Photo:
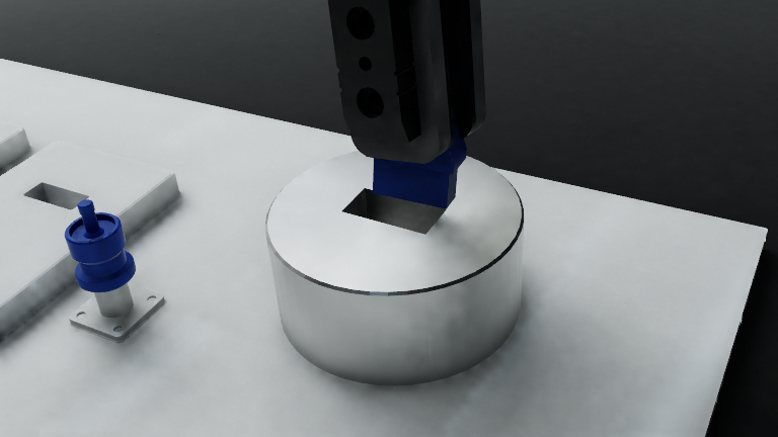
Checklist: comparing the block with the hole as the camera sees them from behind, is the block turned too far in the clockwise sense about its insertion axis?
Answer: No
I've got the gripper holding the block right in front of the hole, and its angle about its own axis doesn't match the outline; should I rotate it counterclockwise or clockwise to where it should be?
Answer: Rotate it 7° clockwise.
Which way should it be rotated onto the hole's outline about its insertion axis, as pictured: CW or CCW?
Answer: CW
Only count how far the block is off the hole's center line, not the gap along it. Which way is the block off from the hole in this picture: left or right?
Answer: right
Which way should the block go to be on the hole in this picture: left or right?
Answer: left
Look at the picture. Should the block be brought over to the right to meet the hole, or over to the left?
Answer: left
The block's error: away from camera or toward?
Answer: Toward the camera.
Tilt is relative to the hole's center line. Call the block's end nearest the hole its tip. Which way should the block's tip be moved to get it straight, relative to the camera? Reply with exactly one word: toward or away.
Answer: away
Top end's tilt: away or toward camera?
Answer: away
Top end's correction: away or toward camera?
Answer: toward
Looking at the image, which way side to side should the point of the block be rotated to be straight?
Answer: Right
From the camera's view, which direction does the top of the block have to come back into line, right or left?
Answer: Left
